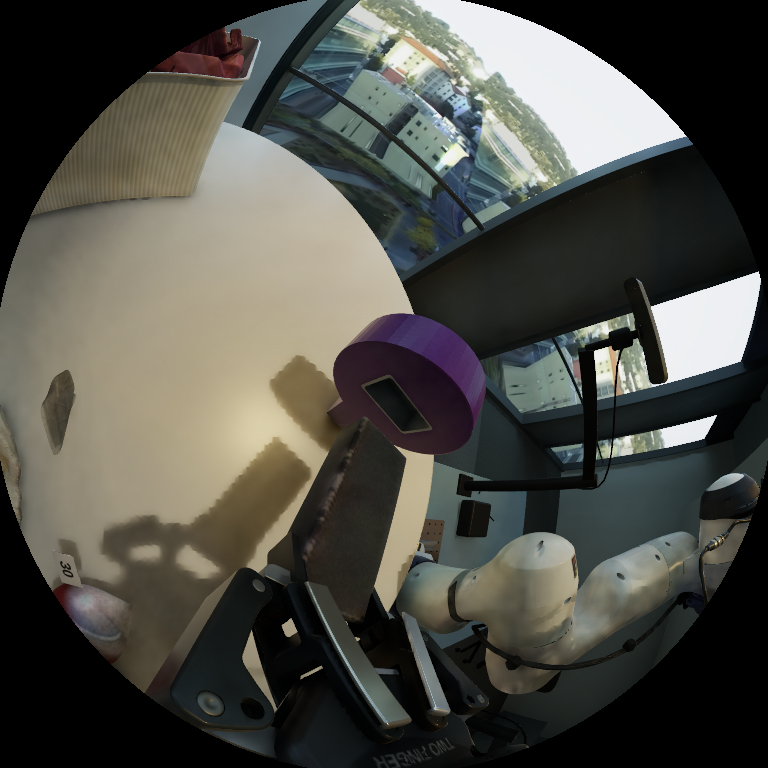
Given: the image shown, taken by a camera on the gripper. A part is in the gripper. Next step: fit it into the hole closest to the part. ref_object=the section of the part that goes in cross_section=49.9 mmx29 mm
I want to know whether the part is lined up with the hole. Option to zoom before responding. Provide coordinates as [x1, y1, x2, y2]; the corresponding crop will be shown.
[210, 300, 530, 620]
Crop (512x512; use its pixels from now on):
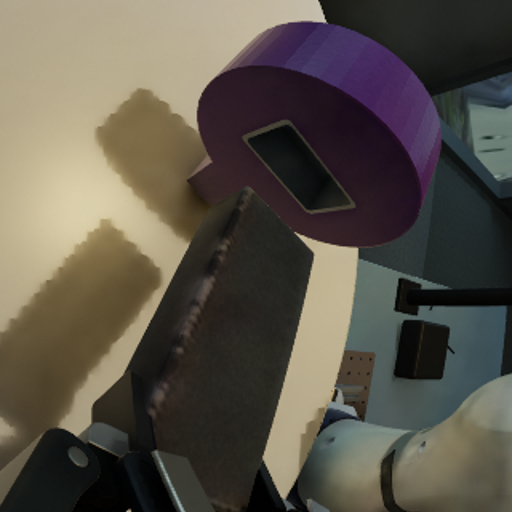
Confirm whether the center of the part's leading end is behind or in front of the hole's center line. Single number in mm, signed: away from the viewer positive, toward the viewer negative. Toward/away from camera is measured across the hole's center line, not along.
2.8
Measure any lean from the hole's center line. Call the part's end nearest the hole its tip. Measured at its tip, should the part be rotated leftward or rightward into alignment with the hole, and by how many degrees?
Rightward, 9.3°
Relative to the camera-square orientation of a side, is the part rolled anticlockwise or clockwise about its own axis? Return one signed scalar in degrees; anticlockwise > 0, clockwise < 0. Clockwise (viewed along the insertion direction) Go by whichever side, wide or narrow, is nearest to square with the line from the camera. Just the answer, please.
-33.0
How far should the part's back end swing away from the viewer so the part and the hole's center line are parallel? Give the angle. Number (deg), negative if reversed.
17.6
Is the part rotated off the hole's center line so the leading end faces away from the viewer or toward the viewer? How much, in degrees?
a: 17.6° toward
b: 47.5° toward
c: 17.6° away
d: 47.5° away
c
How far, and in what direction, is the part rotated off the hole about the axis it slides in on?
3.4 degrees counterclockwise
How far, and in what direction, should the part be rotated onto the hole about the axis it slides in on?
3.4 degrees clockwise
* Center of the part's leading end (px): (263, 229)
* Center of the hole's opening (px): (299, 171)
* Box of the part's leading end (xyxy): [208, 182, 317, 267]
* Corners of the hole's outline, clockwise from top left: (244, 139), (289, 123), (354, 204), (307, 210)
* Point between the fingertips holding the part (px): (174, 420)
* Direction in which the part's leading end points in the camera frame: [0.23, -0.53, 0.81]
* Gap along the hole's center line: 36.8 mm
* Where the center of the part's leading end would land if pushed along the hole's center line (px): (298, 174)
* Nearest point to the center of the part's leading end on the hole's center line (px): (264, 226)
